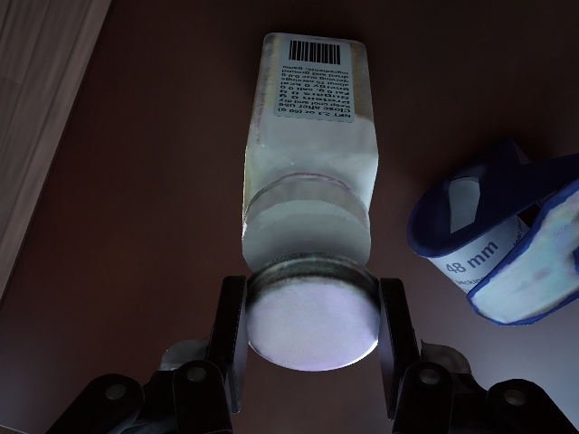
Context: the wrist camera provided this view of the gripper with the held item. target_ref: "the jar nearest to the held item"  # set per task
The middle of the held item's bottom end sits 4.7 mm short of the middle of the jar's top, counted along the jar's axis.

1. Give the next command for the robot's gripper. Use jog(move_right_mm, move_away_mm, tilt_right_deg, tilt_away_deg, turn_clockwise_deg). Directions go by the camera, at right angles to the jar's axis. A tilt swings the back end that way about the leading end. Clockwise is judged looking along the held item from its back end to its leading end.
jog(-2.4, -18.3, 0, 1, 0)
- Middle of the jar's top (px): (305, 249)
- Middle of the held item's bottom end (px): (312, 302)
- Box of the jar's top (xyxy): [242, 199, 371, 293]
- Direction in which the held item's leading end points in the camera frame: [0.03, -0.64, 0.77]
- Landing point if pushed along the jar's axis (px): (313, 291)
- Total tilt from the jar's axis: 1°
